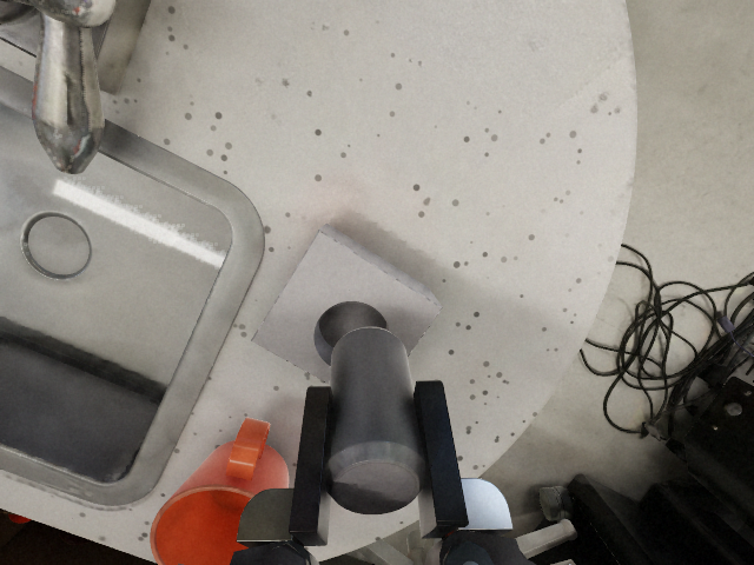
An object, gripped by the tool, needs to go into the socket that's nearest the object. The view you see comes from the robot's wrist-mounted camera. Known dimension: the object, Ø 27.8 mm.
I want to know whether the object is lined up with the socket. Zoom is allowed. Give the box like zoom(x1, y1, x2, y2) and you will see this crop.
zoom(230, 250, 540, 560)
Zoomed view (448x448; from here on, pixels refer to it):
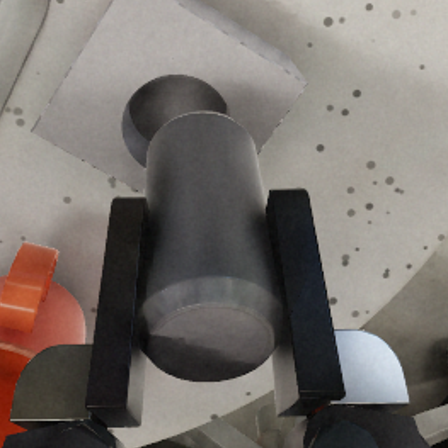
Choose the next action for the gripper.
Tilt the object's rear end 16° to the near side, pivoting on its leading end. Shift the object 6.6 mm left and 1.7 mm to the near side. Then guide it straight in.
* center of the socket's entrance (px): (176, 126)
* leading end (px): (201, 147)
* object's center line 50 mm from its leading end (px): (210, 322)
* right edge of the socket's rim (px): (231, 126)
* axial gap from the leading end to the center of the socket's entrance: 10.2 mm
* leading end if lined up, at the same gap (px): (175, 141)
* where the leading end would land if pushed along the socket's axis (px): (200, 132)
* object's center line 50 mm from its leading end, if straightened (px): (207, 263)
